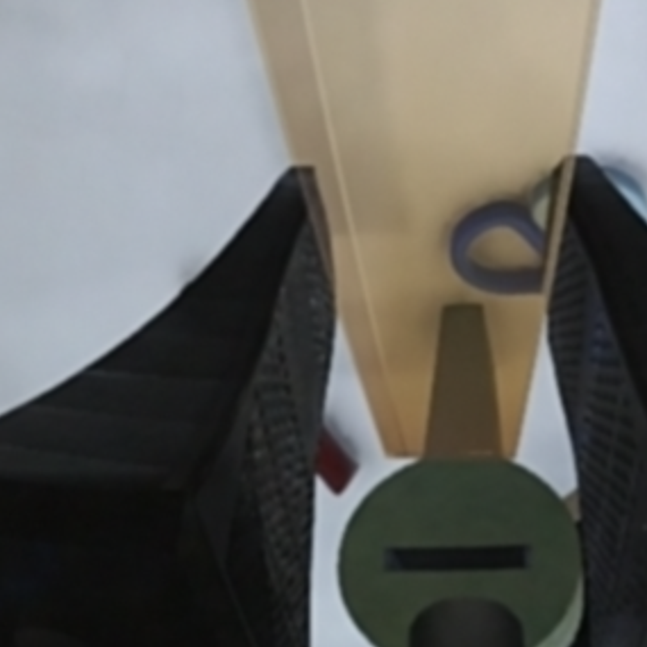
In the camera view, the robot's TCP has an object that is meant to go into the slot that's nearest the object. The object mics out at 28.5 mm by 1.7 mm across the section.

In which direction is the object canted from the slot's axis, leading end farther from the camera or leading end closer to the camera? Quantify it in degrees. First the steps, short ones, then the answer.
If it were straight, the object would be seen about 26° from end-on
It's seen about 14° from end-on
Its tail end leans 26 - 14 = 12° closer to the camera, so its leading end points farther from the camera
Answer: 12 degrees farther
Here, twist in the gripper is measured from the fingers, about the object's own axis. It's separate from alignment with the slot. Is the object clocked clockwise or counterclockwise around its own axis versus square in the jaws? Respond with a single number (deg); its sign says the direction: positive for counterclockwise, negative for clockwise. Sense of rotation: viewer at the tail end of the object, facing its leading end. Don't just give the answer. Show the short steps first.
Across its leading end, its midline runs from (385, 455) to (515, 456)
Square in the fingers, that would run from (385, 457) to (515, 454)
So it's rolled about 2° clockwise
Answer: -2
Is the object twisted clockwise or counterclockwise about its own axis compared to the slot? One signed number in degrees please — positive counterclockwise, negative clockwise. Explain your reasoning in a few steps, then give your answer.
Across its leading end, its midline runs from (385, 455) to (515, 456)
Matched to the slot, that would run from (385, 455) to (515, 456)
So it's rolled about 0°
Answer: 0
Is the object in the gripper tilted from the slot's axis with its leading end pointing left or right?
Left
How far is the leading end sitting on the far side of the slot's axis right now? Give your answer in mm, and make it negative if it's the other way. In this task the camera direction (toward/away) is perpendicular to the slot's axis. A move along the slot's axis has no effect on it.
+12.7
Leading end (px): (450, 456)
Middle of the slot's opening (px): (457, 558)
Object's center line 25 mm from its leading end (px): (448, 425)
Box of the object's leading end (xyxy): [385, 451, 515, 460]
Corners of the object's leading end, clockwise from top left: (385, 451), (515, 452), (515, 460), (385, 459)
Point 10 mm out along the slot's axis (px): (451, 546)
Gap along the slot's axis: 30.4 mm
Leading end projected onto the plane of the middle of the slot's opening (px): (467, 505)
